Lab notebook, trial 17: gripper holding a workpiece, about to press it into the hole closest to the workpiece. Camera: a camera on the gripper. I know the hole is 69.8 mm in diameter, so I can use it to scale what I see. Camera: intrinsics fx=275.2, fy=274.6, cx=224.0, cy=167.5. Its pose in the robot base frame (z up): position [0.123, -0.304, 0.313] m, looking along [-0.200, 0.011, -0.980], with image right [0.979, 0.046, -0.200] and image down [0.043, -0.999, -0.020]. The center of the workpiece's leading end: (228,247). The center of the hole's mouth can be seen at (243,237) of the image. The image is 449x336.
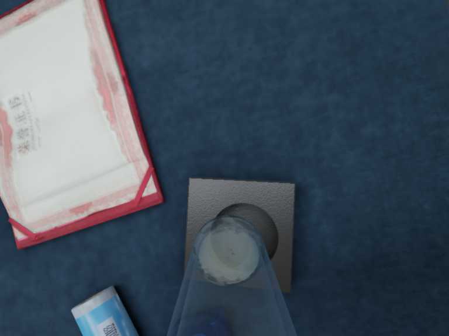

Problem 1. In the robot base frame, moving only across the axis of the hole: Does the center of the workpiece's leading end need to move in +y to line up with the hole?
Yes
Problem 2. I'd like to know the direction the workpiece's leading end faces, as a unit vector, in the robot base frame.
[-0.21, 0.13, -0.97]
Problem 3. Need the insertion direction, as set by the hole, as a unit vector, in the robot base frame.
[0.00, 0.00, -1.00]
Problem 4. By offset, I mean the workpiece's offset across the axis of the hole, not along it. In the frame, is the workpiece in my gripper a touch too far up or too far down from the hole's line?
down
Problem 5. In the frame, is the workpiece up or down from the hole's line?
It's down from the line in the frame.
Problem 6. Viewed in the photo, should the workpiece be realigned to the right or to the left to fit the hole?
Right
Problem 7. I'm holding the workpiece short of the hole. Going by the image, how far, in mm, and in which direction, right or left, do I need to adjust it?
12.0 mm, right
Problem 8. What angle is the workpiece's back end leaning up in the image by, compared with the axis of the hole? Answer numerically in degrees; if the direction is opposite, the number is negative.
-8
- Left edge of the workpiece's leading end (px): (194,248)
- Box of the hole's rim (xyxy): [210, 202, 278, 271]
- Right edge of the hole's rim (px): (278,238)
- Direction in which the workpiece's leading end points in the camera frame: [0.00, -0.12, 0.99]
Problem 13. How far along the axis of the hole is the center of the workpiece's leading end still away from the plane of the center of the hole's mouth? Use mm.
Unclear when looking along the axis: about 7 to 37 mm. A side view would help.
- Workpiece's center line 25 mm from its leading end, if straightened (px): (223,255)
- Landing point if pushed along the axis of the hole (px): (231,243)
